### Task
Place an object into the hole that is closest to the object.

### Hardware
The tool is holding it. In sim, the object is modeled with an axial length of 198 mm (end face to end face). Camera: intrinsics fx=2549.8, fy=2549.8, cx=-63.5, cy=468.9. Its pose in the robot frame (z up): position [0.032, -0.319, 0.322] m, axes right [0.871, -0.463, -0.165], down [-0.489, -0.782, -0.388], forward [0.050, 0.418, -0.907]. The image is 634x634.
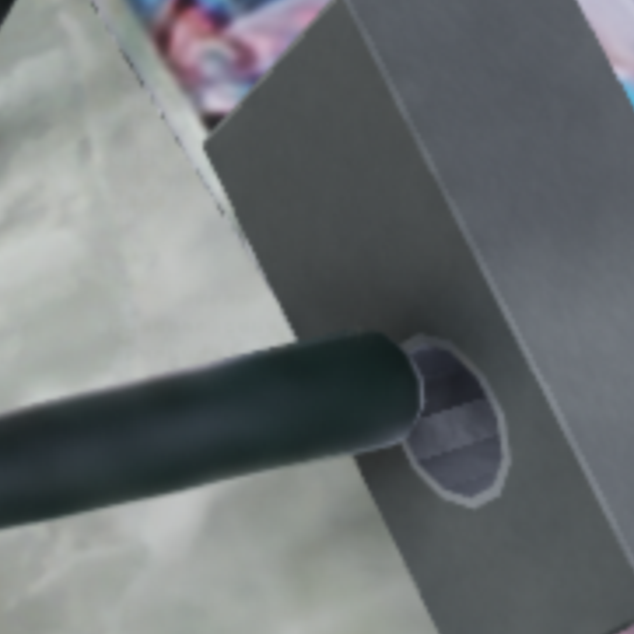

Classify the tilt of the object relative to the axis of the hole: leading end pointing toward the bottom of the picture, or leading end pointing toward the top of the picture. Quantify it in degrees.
Down, 4°
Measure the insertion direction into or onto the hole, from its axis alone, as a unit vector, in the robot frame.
[0.89, 0.00, -0.45]
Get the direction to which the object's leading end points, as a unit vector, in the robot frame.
[0.82, 0.00, -0.57]
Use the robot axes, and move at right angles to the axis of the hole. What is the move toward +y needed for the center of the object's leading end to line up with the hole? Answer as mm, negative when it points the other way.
-7
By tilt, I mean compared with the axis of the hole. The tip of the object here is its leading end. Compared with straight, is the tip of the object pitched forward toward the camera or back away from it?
The tip is pitched back away from the camera.
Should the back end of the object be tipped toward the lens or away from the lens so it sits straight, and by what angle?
Away from the lens, 7°
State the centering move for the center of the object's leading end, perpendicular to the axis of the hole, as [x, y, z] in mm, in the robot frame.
[0.2, -6.5, 0.4]
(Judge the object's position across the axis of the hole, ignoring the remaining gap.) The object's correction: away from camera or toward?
Toward the camera.
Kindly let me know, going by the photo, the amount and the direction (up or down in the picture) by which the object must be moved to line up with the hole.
Down, 6 mm
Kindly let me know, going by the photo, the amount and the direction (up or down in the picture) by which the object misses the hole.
Up, 6 mm
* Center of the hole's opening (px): (446, 421)
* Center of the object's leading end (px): (398, 381)
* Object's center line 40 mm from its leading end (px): (110, 444)
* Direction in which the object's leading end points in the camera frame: [0.81, -0.18, 0.56]
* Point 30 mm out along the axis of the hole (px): (220, 495)
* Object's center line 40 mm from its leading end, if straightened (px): (91, 478)
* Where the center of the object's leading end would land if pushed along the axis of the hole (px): (411, 376)
